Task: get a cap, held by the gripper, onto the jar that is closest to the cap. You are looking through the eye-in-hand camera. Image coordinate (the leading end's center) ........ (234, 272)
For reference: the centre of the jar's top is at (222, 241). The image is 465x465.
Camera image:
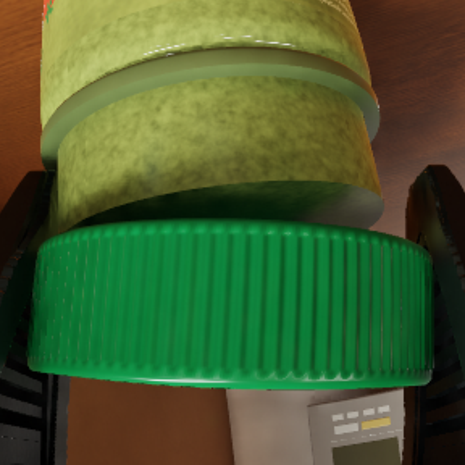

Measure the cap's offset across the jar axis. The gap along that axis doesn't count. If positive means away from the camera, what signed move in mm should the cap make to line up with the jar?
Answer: +4 mm
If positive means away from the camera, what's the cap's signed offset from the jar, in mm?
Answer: -4 mm
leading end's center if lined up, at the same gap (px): (227, 278)
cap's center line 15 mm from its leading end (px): (230, 358)
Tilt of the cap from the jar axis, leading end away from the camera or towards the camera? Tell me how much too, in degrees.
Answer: 0.4 degrees towards
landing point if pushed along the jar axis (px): (229, 234)
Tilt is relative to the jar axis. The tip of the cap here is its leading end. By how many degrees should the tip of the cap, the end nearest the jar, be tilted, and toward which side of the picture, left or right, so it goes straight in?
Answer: 8.9° to the left
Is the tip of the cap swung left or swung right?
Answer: It's swung right.
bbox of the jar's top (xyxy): [57, 180, 386, 278]
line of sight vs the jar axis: 75.1 degrees
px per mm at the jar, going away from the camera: 1.4
